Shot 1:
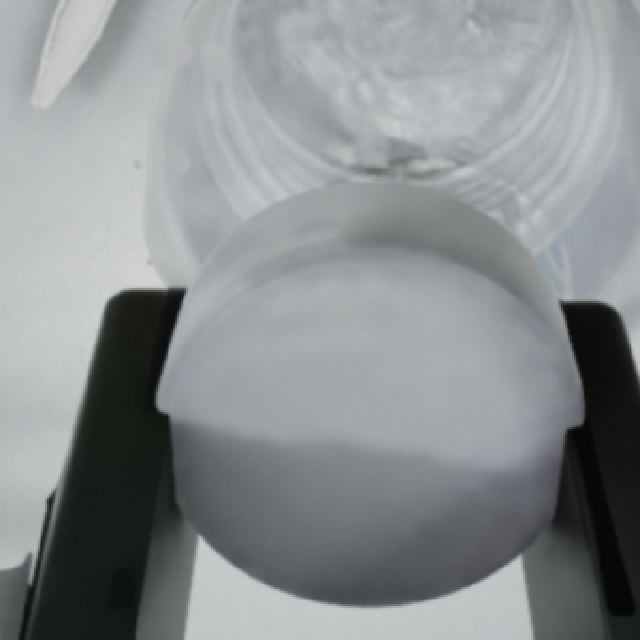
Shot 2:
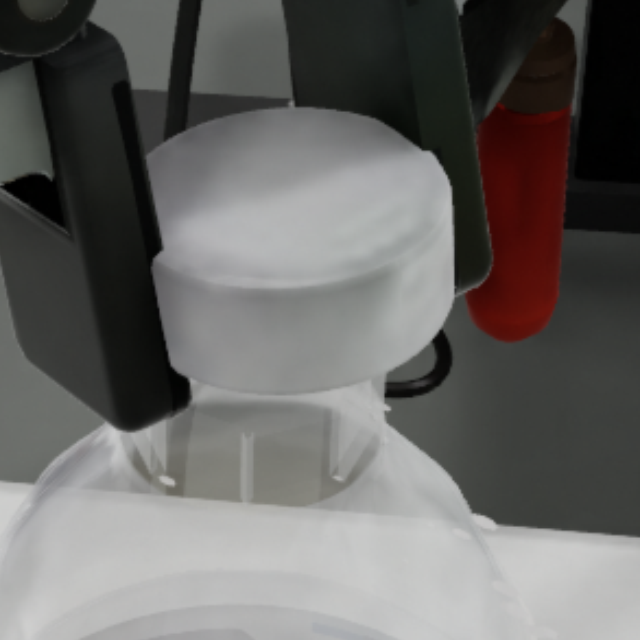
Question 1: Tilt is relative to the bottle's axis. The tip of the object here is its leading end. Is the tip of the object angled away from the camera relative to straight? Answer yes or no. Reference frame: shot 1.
no
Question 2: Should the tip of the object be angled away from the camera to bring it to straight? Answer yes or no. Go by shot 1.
yes
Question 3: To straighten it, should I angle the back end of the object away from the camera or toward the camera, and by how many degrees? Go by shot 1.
Toward the camera, 7 degrees
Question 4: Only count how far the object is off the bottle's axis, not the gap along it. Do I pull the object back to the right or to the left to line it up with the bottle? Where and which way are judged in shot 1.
right
